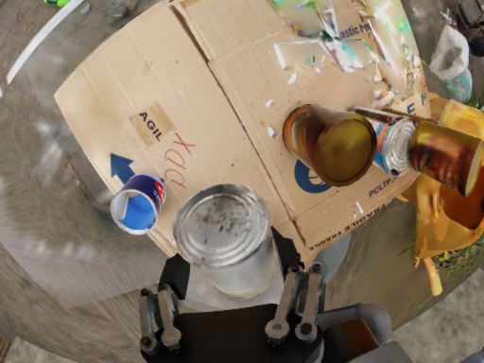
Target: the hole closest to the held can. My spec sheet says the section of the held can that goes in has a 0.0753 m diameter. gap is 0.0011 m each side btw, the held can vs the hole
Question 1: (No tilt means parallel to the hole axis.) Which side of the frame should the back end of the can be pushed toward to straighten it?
Right
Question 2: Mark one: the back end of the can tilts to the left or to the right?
left
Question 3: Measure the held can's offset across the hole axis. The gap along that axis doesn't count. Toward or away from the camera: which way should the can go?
Away from the camera
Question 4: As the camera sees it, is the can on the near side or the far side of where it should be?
the near side
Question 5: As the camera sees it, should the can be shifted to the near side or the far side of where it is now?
the far side
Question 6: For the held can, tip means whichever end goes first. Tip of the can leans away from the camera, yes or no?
Yes
